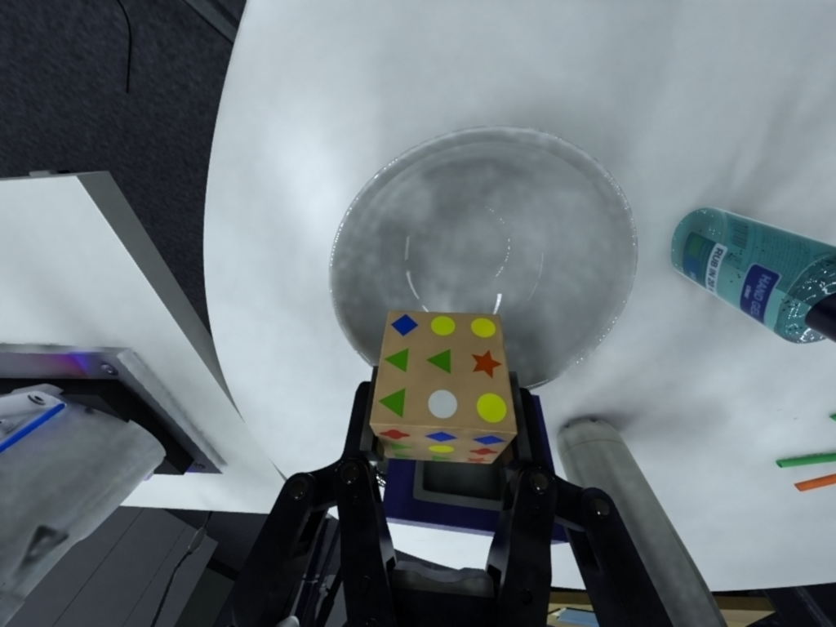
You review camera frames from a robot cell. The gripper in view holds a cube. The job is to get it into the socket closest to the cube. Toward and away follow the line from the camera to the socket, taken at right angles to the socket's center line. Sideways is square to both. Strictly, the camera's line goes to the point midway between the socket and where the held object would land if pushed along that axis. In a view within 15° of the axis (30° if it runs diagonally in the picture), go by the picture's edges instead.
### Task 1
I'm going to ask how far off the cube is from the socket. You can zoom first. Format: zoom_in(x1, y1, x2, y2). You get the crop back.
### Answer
zoom_in(250, 300, 540, 590)
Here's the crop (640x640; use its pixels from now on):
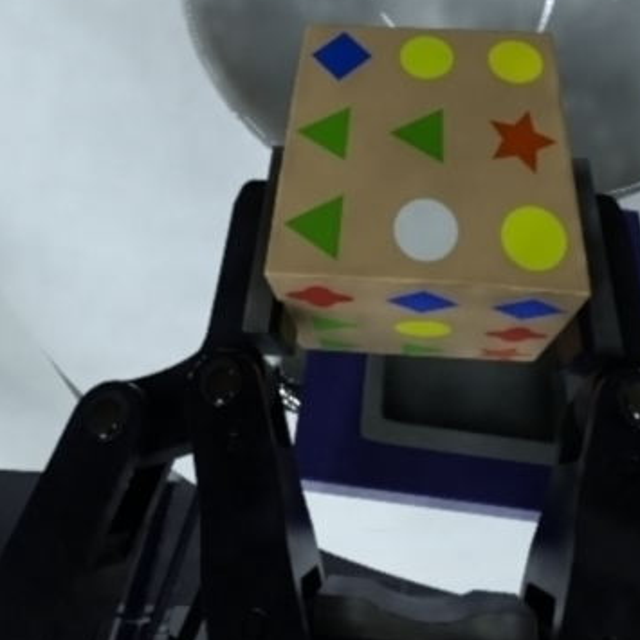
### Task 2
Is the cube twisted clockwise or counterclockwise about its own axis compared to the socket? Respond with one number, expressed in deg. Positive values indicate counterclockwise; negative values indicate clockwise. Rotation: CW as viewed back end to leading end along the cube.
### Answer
3
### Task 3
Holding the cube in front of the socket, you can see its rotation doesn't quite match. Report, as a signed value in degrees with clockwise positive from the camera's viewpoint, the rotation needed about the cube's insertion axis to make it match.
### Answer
+3 degrees
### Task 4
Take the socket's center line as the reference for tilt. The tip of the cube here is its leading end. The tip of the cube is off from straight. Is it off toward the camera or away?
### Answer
away
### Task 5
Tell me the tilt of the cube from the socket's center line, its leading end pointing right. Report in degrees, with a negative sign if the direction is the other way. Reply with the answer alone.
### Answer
5
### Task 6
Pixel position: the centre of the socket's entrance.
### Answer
(474, 329)
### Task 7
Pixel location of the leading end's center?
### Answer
(418, 240)
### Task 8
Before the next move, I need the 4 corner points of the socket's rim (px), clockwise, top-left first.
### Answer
(394, 233), (552, 255), (572, 446), (379, 420)
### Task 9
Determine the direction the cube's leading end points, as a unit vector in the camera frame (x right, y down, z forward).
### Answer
[0.04, 0.63, 0.77]
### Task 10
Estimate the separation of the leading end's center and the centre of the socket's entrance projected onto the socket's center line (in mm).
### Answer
60
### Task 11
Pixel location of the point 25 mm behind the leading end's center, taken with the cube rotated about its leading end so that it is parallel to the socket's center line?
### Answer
(436, 194)
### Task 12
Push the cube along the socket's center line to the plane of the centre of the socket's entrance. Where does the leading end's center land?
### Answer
(390, 316)
